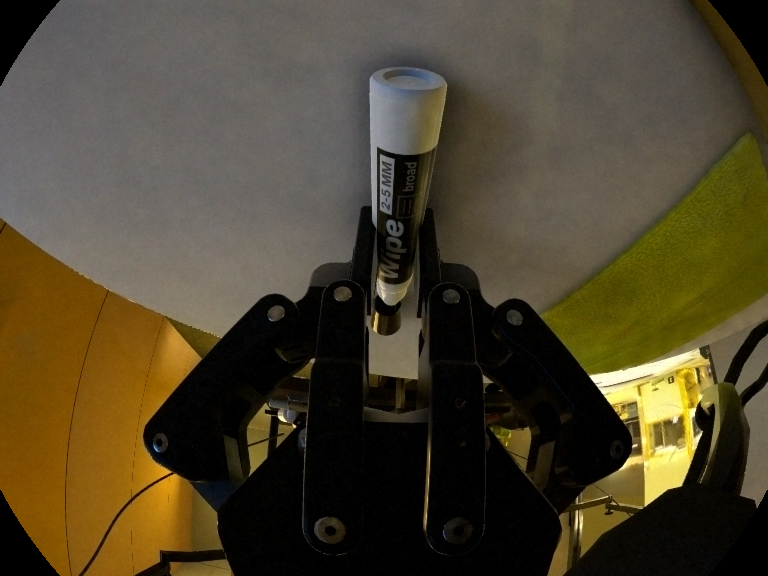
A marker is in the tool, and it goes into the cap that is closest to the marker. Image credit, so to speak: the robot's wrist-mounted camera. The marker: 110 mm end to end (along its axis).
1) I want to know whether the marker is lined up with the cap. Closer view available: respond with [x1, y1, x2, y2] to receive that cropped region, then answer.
[350, 240, 450, 340]
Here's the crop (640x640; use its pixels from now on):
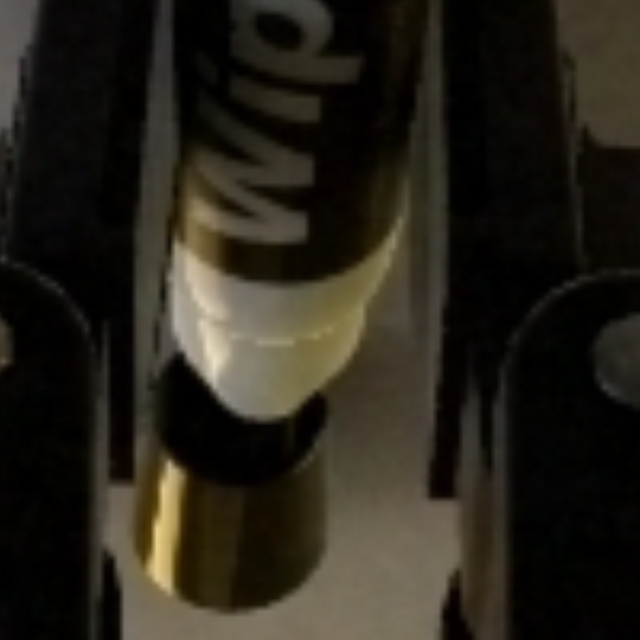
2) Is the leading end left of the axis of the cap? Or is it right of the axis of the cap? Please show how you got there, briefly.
Leading end at [262, 374], cap at [239, 407]
Gap along the axis ≈ 9.4 mm
Pushed straight in, it lands at [256, 429]
Its miss has a component of 19.4 px right
Scale that way ≈ 11.81 px/mm
Offset = 19.4 / 11.81 = 1.6 mm
Answer: right
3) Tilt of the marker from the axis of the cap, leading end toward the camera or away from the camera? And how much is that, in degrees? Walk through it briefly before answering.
Leading end at [262, 374]
30 mm back along its center line: [281, 163]
If it were straight, that would be at [283, 156]
The difference has a component of 6.8 px toward the camera
At about 12.15 px/mm, that's 6.8 / 12.15 = 0.6 mm
Its back end leans asin(0.6 / 30) = 1° that way, so its leading end points away from the camera
Answer: 1 degree away
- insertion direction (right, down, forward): [-0.03, 0.52, 0.86]
